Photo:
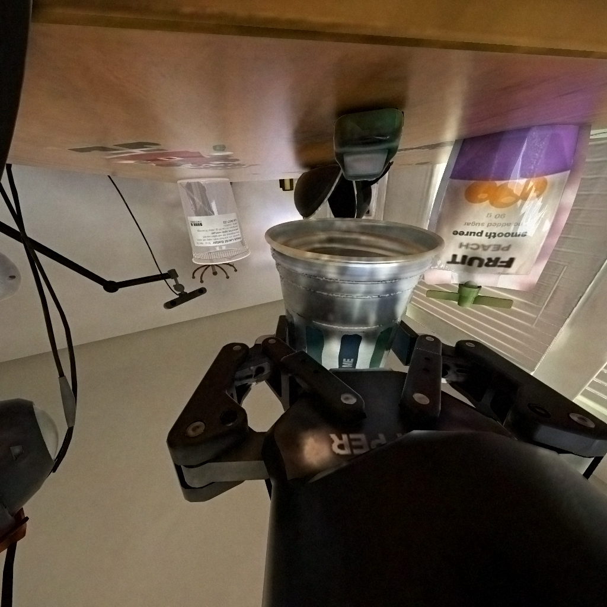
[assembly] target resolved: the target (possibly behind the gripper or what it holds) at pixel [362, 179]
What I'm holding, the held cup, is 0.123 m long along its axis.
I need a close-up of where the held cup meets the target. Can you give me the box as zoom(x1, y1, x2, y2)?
zoom(170, 70, 490, 390)
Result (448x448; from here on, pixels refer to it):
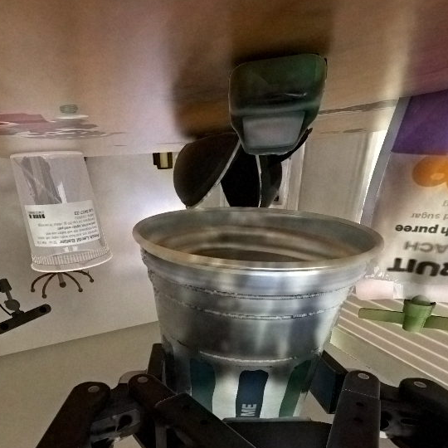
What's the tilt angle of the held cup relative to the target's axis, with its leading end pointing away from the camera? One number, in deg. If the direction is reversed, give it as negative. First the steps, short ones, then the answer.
If it were straight, the held cup would be seen about 100° from end-on
It's seen about 102° from end-on
Its tail end leans 102 - 100 = 2° away from the camera, so its leading end points towards the camera
Answer: -2
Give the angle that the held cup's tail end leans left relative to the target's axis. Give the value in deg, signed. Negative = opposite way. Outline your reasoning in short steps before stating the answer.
Leading end at (250, 224)
50 mm back along its center line: (238, 328)
If it were straight, that would be at (245, 330)
The difference has a component of 7.1 px left
At about 2.05 px/mm, that's 7.1 / 2.05 = 3.5 mm
Its tail end leans asin(3.5 / 50) = 4° that way, so its leading end points right
Answer: 4
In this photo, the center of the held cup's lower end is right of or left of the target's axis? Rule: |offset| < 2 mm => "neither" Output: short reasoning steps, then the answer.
Leading end at (250, 224), target at (269, 153)
Gap along the axis ≈ 25.1 mm
Pushed straight on, it lands at (253, 154)
Its miss has a component of 15.5 px left
Scale that way ≈ 2.81 px/mm
Offset = 15.5 / 2.81 = 5.5 mm
Answer: Left
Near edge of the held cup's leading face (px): (244, 262)
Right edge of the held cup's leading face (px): (378, 231)
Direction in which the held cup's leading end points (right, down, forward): [0.00, -0.86, -0.51]
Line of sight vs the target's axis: 89°
